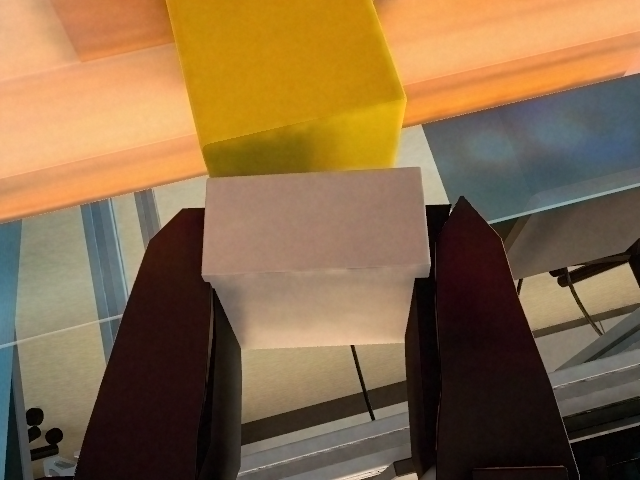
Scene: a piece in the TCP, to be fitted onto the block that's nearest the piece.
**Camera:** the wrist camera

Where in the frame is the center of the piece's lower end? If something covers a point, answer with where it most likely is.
[320, 222]

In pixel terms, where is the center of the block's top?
[308, 172]

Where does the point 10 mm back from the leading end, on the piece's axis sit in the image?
[321, 283]

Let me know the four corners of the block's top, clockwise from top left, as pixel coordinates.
[198, 148], [410, 98], [392, 191], [225, 231]

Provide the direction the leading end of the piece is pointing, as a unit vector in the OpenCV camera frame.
[-0.02, -0.89, 0.45]

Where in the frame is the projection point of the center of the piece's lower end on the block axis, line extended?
[322, 222]

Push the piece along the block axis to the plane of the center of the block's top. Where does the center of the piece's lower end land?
[306, 173]

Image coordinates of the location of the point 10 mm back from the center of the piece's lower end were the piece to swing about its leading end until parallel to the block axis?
[337, 283]

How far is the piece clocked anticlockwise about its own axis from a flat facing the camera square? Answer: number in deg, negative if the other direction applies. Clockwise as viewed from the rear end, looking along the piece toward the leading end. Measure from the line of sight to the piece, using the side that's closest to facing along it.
3

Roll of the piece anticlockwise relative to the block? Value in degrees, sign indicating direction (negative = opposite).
3

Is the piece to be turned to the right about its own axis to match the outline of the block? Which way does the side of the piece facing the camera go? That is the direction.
Yes

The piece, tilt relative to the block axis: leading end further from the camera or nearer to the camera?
Further

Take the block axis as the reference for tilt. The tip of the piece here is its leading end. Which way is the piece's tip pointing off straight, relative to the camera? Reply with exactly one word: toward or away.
away

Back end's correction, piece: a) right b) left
a
